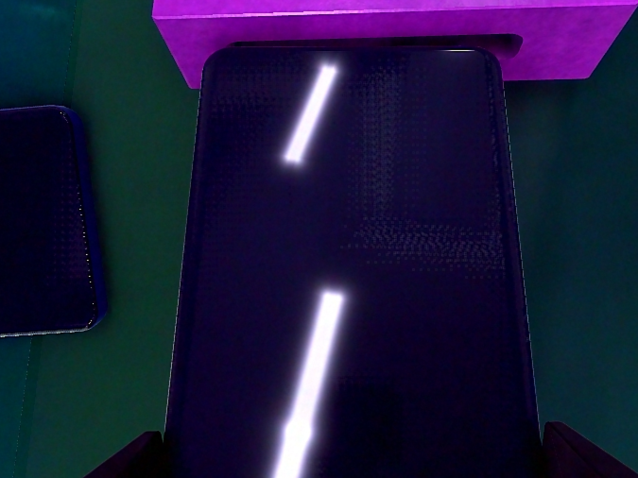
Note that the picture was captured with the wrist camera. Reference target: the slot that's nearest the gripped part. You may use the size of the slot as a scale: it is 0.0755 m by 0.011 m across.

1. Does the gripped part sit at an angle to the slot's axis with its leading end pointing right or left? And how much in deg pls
Right, 1°

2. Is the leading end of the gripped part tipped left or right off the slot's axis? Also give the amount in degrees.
Right, 1°

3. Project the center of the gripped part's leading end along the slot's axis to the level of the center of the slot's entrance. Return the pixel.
(350, 43)

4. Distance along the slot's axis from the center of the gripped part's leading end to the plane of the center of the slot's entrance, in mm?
2.8 mm

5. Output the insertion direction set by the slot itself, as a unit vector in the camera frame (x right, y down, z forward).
[0.00, -0.94, 0.34]

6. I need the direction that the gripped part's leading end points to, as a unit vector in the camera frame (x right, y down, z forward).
[0.01, -0.94, 0.34]

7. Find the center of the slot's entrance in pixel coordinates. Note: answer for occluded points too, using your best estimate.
(372, 50)

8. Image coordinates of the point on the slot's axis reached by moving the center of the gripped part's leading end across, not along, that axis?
(372, 60)

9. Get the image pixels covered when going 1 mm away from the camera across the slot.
2.3

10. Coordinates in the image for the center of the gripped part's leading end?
(351, 52)

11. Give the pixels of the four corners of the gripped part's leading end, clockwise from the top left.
(213, 42), (490, 41), (482, 61), (220, 62)

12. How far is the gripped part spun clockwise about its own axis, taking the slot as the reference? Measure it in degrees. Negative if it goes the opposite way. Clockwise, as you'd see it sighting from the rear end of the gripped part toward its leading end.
1

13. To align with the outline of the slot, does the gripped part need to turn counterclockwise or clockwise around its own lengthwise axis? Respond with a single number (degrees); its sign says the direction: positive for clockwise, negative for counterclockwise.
-1

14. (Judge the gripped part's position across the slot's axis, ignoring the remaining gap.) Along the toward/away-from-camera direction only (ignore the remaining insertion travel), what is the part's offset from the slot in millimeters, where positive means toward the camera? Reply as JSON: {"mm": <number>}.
{"mm": 3.7}

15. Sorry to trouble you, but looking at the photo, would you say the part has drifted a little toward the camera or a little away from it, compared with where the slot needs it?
toward

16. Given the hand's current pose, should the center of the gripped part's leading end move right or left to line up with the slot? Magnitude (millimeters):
Right, 5.4 mm

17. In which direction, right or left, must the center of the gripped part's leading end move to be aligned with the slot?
Right

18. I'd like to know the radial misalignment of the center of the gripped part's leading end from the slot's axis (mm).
6.5 mm
